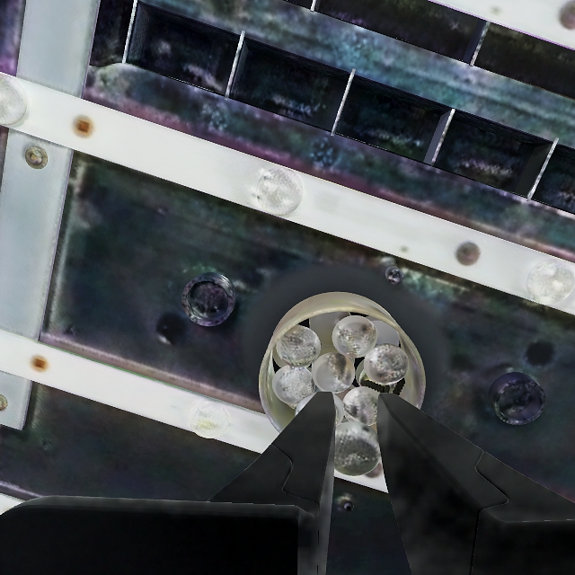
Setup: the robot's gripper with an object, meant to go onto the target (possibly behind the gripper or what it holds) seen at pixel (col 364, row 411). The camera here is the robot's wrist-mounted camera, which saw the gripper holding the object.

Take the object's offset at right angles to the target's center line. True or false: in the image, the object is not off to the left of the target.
False

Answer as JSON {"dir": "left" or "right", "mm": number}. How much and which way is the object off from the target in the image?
{"dir": "left", "mm": 6}

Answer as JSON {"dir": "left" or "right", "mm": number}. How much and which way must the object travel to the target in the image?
{"dir": "right", "mm": 6}

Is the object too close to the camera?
Yes.

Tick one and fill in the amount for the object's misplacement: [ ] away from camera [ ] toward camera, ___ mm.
Toward camera, 12 mm
